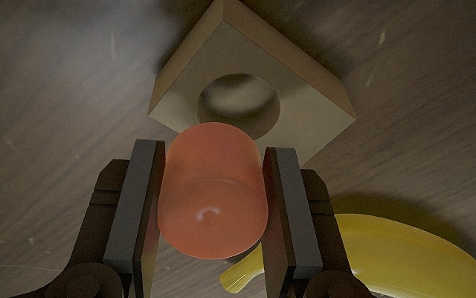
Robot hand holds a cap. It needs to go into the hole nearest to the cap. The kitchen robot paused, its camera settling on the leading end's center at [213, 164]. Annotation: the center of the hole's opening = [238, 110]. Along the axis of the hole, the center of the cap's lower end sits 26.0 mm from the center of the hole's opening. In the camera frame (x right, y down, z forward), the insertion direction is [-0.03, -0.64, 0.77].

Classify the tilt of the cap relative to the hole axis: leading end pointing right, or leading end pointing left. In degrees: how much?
0.8 deg left
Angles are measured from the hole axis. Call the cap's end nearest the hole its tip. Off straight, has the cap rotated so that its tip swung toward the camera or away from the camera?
Away from the camera
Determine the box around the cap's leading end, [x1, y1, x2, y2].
[166, 122, 260, 202]
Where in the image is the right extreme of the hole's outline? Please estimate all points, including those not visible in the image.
[280, 110]
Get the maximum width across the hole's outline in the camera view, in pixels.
84
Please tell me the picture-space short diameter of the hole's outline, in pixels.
69
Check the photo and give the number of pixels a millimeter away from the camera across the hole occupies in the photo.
2.5
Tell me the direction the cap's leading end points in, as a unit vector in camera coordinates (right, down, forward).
[-0.04, -0.50, 0.86]
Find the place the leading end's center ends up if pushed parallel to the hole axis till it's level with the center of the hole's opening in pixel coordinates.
[215, 112]
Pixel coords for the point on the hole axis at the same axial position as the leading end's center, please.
[240, 162]
